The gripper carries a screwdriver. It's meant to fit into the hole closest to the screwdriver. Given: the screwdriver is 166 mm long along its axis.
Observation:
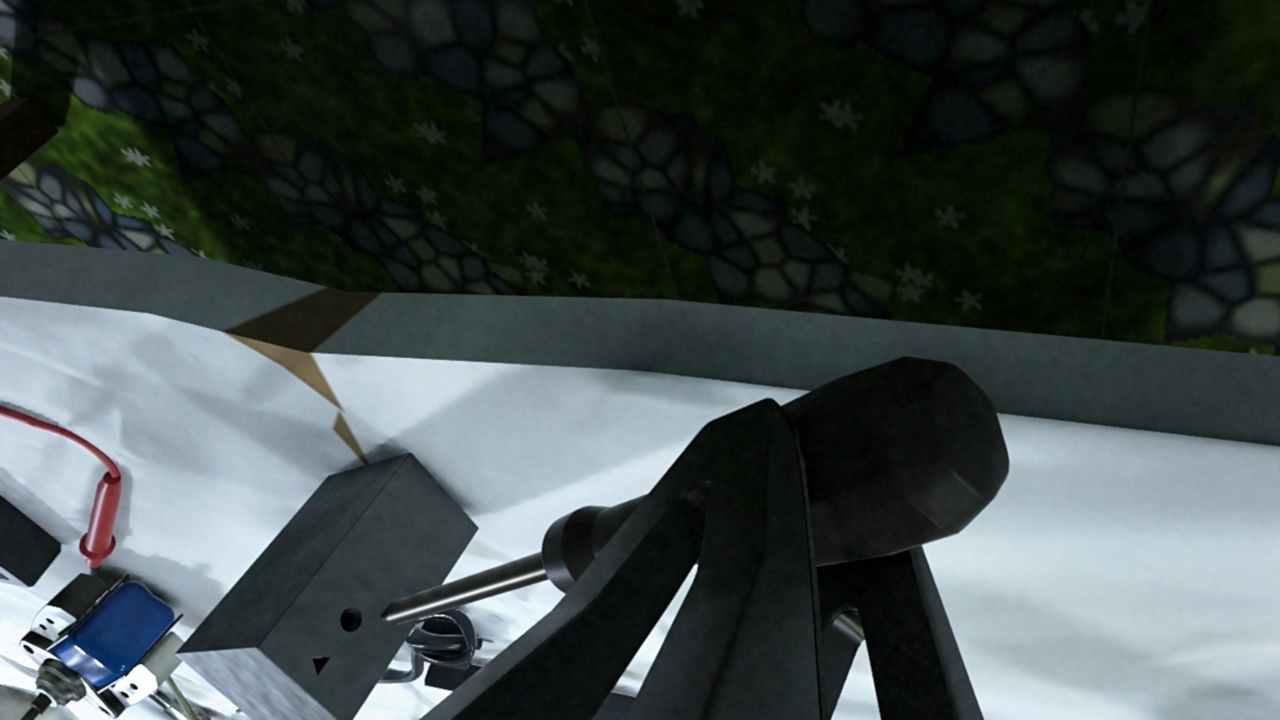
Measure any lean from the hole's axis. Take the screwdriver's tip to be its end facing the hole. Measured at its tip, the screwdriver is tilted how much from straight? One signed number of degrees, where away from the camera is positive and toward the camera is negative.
+9°
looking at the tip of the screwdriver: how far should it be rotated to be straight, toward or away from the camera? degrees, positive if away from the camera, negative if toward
-9°
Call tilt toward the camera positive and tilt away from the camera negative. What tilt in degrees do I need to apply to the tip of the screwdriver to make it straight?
+9°
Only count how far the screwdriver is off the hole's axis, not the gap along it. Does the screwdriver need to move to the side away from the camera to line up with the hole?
Yes
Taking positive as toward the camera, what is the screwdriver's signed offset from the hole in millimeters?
+2.3 mm
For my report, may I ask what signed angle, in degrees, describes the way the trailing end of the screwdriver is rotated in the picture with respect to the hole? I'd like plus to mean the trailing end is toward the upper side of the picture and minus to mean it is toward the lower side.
+5°
